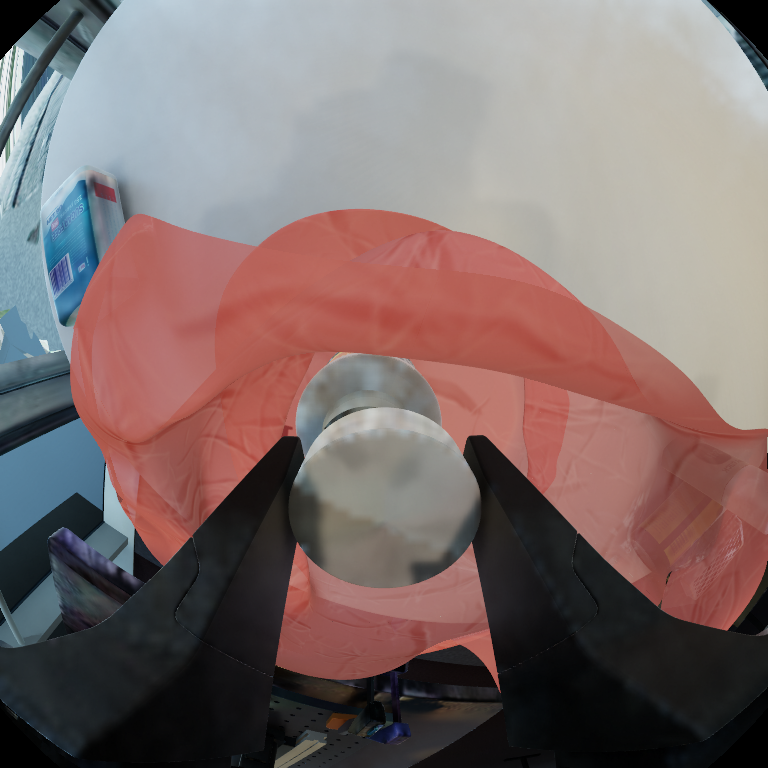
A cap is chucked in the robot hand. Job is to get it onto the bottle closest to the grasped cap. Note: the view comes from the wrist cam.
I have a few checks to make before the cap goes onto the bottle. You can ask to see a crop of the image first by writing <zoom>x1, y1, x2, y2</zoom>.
<zoom>260, 340, 530, 610</zoom>
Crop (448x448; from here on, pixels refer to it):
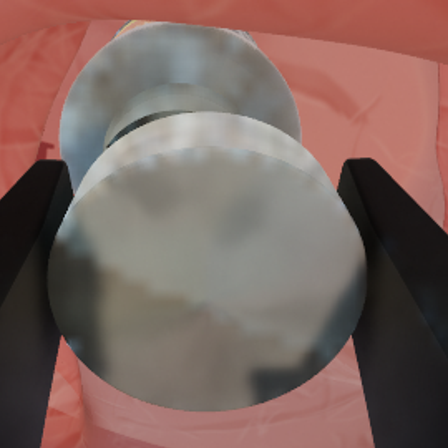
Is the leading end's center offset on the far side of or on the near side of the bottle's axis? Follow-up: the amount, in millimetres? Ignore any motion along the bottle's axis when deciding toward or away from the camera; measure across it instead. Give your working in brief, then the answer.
Leading end at x=206, y=244, bottle at x=177, y=191
Gap along the axis ≈ 25.5 mm
Pushed straight on, it lands at x=202, y=178
Its miss has a component of 12.9 px to the near side
Scale that way ≈ 4.98 px/mm
Offset = 12.9 / 4.98 = 2.6 mm
Answer: 2.6 mm to the near side
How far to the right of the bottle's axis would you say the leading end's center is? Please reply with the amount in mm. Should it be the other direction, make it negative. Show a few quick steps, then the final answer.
Leading end at x=206, y=244, bottle at x=177, y=191
Gap along the axis ≈ 25.5 mm
Pushed straight on, it lands at x=202, y=178
Its miss has a component of 24.6 px right
Scale that way ≈ 5.43 px/mm
Offset = 24.6 / 5.43 = 4.5 mm
Answer: 4.5
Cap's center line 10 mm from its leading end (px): x=207, y=281
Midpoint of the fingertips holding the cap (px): x=191, y=186
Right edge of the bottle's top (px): x=262, y=190
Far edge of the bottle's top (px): x=178, y=263
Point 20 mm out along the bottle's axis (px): x=175, y=242
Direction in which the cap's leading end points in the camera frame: [-0.02, -0.20, 0.98]
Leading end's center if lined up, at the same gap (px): x=174, y=260
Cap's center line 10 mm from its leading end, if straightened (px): x=208, y=281
